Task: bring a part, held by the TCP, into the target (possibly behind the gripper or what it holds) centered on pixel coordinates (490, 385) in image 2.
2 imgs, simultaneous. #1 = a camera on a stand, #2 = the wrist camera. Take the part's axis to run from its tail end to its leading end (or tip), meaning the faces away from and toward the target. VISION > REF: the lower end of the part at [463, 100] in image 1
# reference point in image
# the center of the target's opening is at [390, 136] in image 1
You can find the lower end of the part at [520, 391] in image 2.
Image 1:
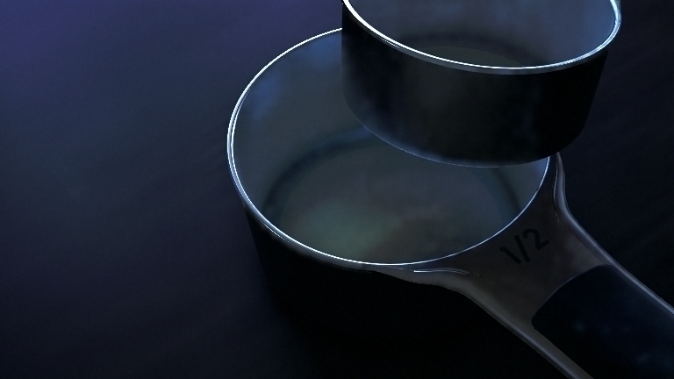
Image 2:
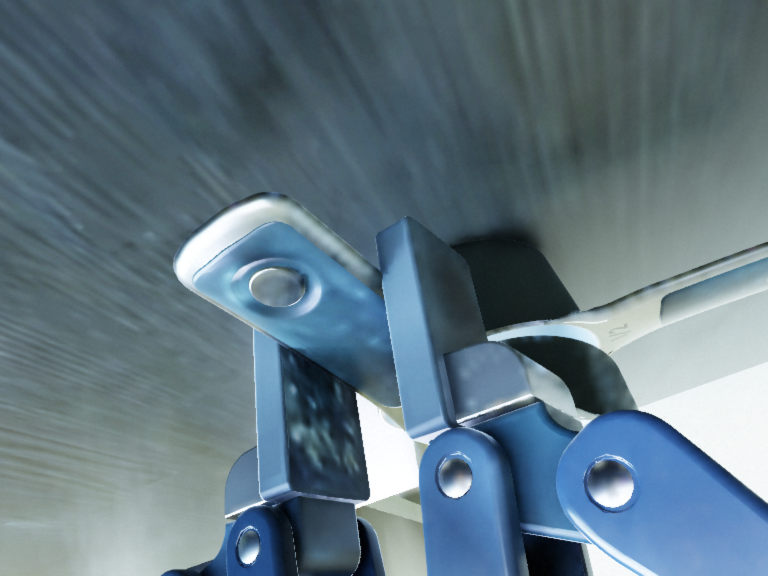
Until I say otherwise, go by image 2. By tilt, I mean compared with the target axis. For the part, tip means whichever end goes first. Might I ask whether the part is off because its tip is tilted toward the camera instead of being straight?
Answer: No

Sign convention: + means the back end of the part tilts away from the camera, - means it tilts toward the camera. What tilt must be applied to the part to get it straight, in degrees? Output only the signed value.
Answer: +14

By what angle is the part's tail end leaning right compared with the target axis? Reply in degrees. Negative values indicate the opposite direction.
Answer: -8

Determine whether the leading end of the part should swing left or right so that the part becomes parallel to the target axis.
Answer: Left

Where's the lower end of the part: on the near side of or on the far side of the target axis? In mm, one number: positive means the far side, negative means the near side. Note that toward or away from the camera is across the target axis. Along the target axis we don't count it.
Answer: -14.0

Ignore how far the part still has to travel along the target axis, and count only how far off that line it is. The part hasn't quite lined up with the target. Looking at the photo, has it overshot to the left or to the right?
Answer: It has overshot to the right.
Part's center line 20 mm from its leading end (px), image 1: [476, 19]
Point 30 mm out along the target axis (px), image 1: [389, 40]
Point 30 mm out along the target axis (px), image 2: [525, 479]
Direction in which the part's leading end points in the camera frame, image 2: [-0.02, -0.72, 0.70]
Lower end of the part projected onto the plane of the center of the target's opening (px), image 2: [508, 361]
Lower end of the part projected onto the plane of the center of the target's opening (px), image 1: [461, 130]

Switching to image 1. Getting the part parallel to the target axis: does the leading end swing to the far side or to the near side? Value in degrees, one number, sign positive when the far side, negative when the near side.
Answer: 15

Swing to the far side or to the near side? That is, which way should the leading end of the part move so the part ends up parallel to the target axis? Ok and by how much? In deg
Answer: Far side, 15°

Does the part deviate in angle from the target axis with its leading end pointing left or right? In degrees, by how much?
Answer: Left, 6°

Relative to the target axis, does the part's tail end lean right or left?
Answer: Right
